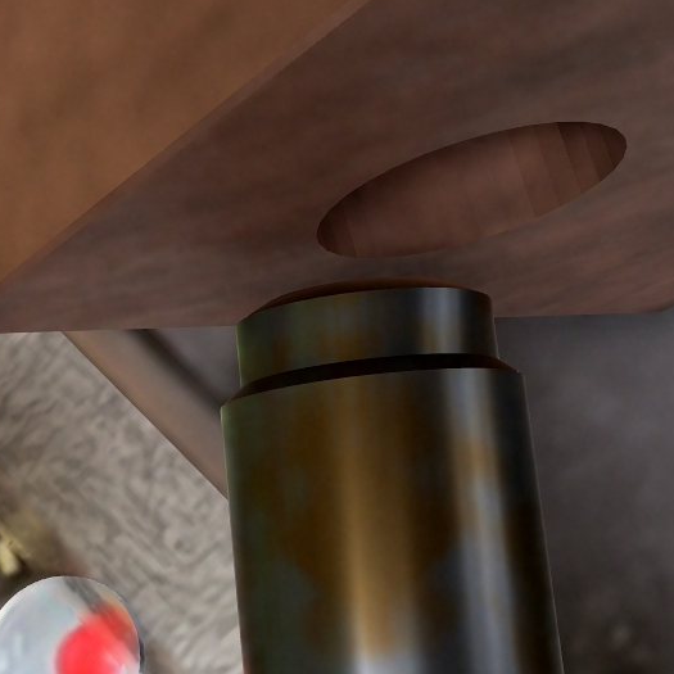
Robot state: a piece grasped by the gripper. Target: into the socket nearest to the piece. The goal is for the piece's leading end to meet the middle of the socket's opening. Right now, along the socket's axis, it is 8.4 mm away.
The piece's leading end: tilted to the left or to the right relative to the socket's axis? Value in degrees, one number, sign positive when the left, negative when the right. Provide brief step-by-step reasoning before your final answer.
Leading end at (361, 298)
30 mm back along its center line: (391, 567)
If it were straight, that would be at (436, 558)
The difference has a component of 46.9 px to the left
At about 9.24 px/mm, that's 46.9 / 9.24 = 5.1 mm
Its back end leans asin(5.1 / 30) = 10° that way, so its leading end points to the right
So: -10

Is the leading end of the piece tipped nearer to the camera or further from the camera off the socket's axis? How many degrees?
Nearer, 4 degrees
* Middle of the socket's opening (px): (471, 195)
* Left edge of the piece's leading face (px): (243, 313)
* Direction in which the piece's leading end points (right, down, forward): [-0.11, -0.97, 0.21]
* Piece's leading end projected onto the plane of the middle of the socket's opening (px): (342, 230)
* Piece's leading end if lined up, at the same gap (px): (492, 262)
